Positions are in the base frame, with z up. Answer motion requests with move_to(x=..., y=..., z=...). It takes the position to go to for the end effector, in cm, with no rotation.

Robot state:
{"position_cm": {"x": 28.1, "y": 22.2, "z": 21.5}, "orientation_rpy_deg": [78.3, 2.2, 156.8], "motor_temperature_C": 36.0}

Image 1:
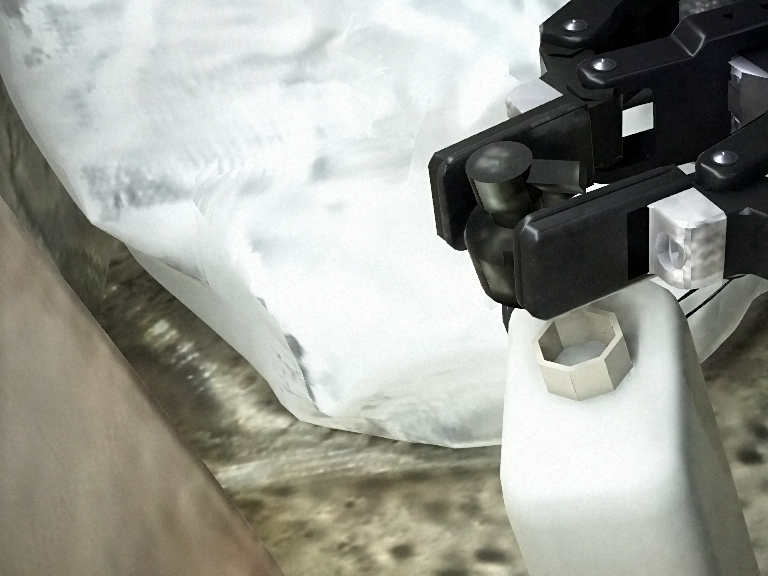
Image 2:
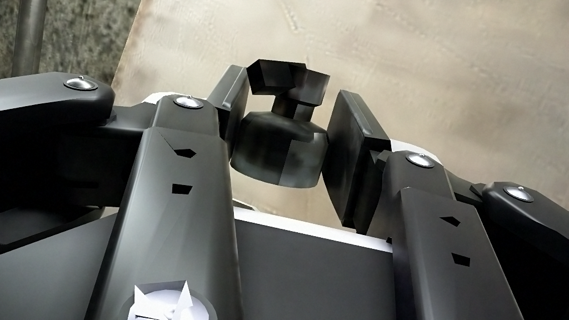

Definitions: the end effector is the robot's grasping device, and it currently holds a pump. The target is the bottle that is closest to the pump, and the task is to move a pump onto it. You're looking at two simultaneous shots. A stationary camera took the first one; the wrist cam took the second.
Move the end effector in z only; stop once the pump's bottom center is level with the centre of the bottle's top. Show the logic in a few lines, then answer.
Now at {"x": 28.1, "y": 22.2, "z": 21.5}
Move by {"x": 0.0, "y": 0.0, "z": -1.3}
x: 28.1 + 0.0 = 28.1
y: 22.2 + 0.0 = 22.2
z: 21.5 - 1.3 = 20.2
So: move_to(x=28.1, y=22.2, z=20.2)
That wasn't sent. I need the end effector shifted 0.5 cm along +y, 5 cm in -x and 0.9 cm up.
move_to(x=23.1, y=22.7, z=22.4)
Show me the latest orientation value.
[78.3, 2.2, 156.8]
